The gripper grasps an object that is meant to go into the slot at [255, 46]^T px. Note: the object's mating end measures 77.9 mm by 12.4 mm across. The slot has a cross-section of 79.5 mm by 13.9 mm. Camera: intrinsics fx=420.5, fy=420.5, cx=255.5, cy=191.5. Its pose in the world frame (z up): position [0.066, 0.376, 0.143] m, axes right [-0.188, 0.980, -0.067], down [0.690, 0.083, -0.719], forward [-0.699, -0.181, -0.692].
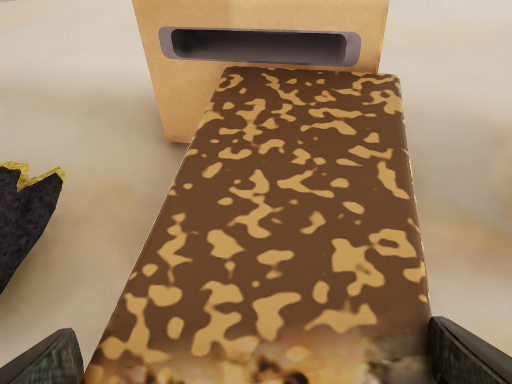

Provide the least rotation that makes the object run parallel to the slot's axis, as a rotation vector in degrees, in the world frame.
[0, -1, -1]
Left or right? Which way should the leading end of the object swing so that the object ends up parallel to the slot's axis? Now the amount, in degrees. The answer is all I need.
1° right
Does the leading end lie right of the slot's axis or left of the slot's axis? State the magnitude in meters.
0.0273 m right
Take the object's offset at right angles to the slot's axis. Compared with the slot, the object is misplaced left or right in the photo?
Right
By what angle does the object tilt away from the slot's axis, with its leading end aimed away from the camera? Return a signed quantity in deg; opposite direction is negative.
0
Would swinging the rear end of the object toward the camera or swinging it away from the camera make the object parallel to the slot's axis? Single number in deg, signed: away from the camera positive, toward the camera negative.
0
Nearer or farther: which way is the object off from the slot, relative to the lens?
Farther
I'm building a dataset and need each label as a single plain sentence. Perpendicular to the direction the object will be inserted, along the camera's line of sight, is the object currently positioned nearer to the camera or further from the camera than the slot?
It is positioned further from the camera.
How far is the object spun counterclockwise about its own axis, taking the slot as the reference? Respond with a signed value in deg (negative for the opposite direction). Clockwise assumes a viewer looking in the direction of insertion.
-1
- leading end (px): (309, 78)
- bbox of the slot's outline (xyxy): [169, 28, 347, 64]
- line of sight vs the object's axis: 30°
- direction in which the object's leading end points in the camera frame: [0.18, -0.70, 0.69]
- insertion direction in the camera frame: [0.19, -0.69, 0.70]
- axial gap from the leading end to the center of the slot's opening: 0.0046 m
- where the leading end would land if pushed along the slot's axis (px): (310, 73)
